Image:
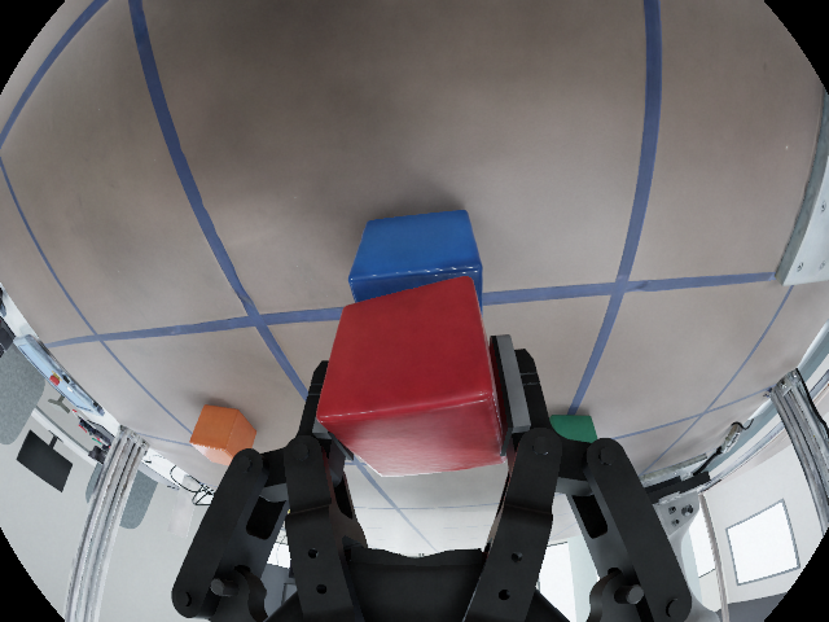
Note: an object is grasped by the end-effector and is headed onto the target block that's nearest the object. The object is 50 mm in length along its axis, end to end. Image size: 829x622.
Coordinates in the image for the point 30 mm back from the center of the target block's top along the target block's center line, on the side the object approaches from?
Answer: (420, 384)

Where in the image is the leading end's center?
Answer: (423, 333)

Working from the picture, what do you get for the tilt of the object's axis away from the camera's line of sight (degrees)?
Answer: 46 degrees

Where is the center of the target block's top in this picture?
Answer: (421, 322)

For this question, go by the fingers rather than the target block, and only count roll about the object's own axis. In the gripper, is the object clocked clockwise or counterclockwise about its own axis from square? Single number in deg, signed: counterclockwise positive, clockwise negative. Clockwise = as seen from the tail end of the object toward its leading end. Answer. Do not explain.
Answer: +11

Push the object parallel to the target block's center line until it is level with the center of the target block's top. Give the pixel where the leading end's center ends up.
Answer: (423, 329)

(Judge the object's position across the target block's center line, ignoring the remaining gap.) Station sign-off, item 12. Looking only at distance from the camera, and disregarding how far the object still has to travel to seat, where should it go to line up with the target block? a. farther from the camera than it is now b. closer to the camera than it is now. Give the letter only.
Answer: b

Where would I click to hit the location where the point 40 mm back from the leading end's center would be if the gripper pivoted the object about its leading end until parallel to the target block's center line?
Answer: (422, 422)

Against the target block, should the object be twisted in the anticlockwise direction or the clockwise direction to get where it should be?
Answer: clockwise

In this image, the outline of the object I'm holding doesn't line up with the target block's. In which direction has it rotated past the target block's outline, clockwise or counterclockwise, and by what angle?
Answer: Counterclockwise, 10°.

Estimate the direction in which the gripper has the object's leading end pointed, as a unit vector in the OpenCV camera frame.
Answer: [0.02, -0.66, 0.75]

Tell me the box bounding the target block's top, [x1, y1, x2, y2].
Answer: [346, 265, 482, 364]

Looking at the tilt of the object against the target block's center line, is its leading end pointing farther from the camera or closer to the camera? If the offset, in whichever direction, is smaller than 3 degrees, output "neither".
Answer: neither

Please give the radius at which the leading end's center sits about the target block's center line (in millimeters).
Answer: 4.1 mm
